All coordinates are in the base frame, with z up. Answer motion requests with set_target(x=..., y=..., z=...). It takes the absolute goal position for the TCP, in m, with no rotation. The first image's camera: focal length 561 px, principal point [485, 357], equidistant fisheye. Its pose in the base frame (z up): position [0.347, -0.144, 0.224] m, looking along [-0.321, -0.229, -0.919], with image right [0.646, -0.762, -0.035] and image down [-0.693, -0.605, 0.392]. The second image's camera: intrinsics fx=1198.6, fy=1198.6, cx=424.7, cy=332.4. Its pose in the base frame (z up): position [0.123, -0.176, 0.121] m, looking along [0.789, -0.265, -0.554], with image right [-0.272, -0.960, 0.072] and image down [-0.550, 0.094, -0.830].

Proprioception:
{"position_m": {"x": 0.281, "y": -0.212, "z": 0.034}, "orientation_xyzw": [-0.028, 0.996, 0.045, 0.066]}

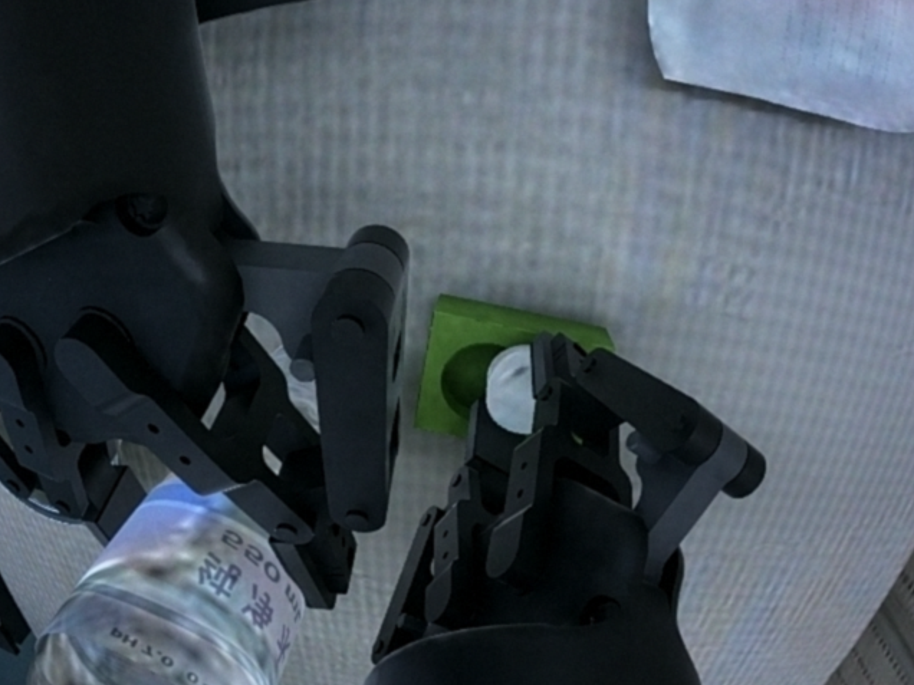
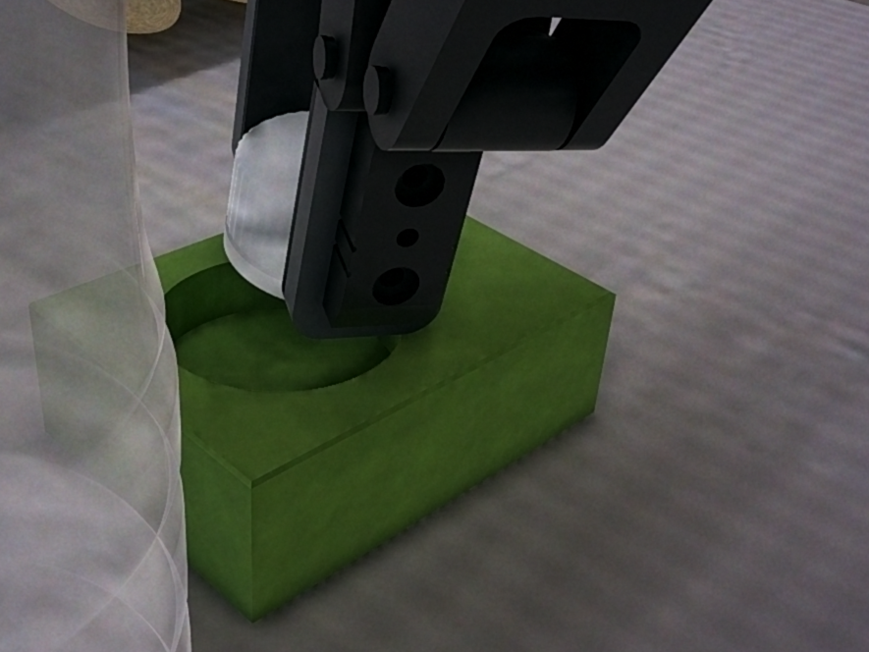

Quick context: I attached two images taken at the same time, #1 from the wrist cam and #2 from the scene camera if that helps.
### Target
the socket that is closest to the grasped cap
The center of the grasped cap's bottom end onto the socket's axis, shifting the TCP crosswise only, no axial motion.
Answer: set_target(x=0.267, y=-0.203, z=0.034)
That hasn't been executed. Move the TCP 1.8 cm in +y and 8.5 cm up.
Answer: set_target(x=0.281, y=-0.194, z=0.119)
